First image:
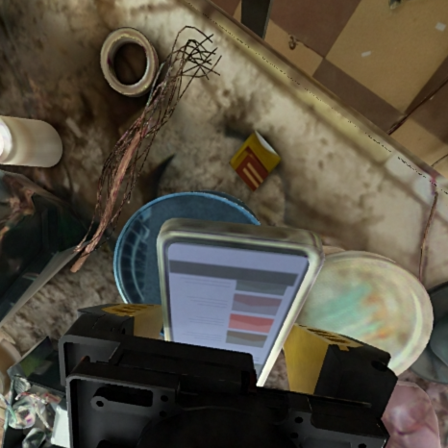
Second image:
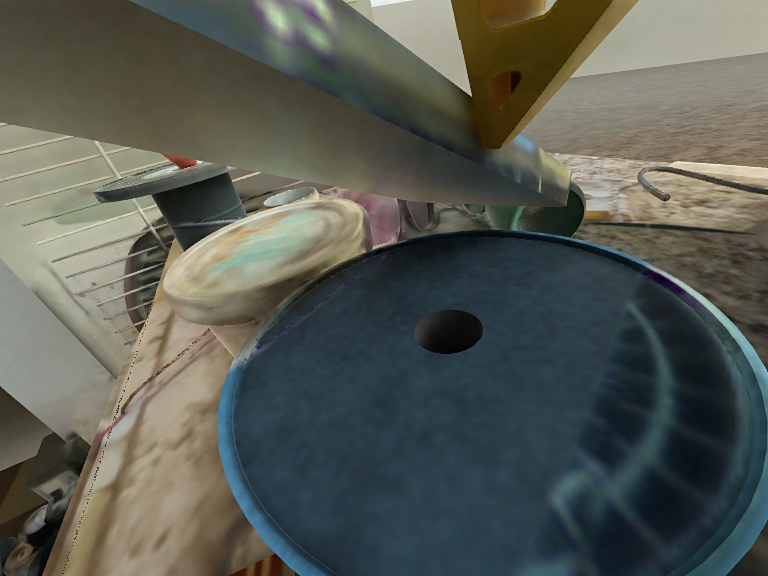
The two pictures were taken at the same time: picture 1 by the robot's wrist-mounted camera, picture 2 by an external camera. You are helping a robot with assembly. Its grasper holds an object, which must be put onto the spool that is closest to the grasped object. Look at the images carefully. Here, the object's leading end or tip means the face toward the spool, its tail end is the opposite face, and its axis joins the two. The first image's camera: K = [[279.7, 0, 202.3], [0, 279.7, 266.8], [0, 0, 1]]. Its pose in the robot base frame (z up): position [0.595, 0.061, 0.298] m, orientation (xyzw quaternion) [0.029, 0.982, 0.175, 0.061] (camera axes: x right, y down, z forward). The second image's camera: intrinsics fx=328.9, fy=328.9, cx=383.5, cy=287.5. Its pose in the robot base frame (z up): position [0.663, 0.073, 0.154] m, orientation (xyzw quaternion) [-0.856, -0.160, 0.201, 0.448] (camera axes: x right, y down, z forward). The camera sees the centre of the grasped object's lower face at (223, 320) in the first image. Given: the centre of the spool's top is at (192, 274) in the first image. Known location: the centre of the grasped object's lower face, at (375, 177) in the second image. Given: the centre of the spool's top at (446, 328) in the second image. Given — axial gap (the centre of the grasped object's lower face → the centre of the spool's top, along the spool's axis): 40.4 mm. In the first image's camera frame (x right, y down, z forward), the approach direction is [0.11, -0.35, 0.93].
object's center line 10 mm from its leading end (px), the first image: (221, 333)
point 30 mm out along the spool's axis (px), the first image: (186, 289)
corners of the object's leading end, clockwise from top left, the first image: (154, 213), (327, 232), (259, 377), (171, 364)
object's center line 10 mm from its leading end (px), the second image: (378, 143)
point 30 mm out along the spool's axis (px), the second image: (434, 236)
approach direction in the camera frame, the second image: [0.20, 0.83, 0.52]
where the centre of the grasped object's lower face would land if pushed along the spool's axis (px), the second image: (398, 285)
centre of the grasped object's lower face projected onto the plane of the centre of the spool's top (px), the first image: (225, 295)
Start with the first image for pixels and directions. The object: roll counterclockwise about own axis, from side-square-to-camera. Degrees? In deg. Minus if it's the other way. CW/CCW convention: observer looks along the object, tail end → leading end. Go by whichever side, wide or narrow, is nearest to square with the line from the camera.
-2
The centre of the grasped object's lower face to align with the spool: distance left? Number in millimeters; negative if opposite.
30
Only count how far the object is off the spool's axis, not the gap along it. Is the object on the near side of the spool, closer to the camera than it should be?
No
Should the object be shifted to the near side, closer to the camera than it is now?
Yes
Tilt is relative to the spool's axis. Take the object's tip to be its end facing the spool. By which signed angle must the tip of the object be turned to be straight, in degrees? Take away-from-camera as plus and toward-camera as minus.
+26°
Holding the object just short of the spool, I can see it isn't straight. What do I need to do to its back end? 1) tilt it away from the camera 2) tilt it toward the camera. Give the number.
2
